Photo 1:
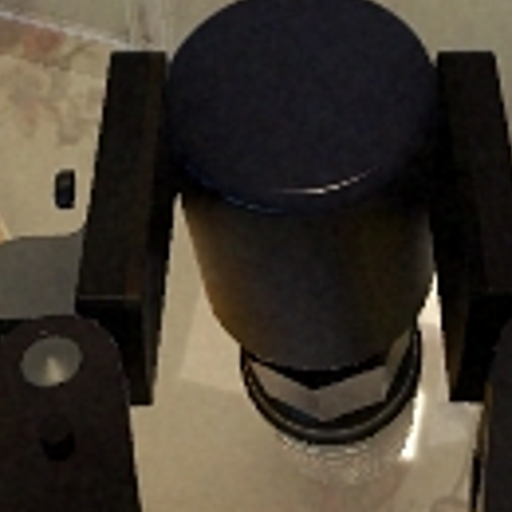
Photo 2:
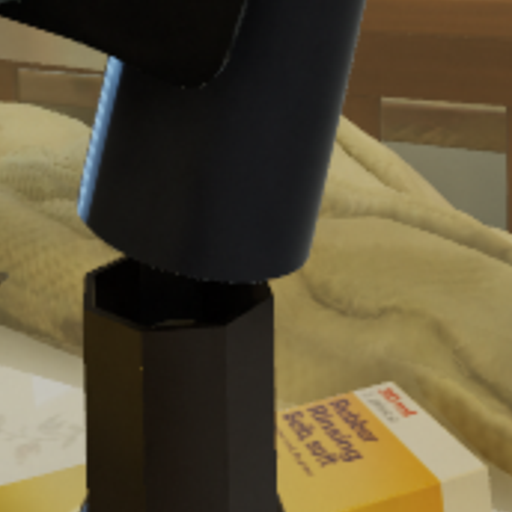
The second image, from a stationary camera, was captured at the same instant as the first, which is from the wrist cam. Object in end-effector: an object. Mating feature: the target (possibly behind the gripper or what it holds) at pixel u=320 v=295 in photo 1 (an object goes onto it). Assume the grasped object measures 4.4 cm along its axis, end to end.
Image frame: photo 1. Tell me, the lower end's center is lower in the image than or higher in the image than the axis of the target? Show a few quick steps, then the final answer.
Lower end at [319, 260], target at [320, 295]
Gap along the axis ≈ 9.6 mm
Pushed straight on, it lands at [322, 276]
Its miss has a component of 18.9 px up in the image
Scale that way ≈ 6.36 px/mm
Offset = 18.9 / 6.36 = 3.0 mm
Answer: higher

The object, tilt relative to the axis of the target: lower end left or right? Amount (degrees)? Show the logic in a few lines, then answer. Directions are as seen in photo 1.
Lower end at [319, 260]
30 mm back along its center line: [305, 148]
If it were straight, that would be at [307, 197]
The difference has a component of 3.2 px left
At about 7.85 px/mm, that's 3.2 / 7.85 = 0.4 mm
Its back end leans asin(0.4 / 30) = 1° that way, so its lower end points right
Answer: right, 1 degree

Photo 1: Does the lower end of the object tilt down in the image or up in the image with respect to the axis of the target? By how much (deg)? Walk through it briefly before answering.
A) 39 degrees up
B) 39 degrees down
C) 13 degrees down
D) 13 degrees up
Lower end at [319, 260]
30 mm back along its center line: [305, 148]
If it were straight, that would be at [307, 197]
The difference has a component of 51.3 px up in the image
At about 7.45 px/mm, that's 51.3 / 7.45 = 6.9 mm
Its back end leans asin(6.9 / 30) = 13° that way, so its lower end points down in the image
Answer: C
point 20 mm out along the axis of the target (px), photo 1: [313, 261]
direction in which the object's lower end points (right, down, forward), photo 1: [0.03, 0.61, 0.79]
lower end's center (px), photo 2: [193, 221]
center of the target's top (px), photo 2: [175, 283]
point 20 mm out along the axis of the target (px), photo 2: [172, 149]
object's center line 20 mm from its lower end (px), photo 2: [222, 89]
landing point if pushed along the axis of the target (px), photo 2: [194, 286]

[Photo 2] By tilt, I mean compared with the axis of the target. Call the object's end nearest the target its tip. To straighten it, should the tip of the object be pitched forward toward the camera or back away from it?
The tip should be pitched forward toward the camera.

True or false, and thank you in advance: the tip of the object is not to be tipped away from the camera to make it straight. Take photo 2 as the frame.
True
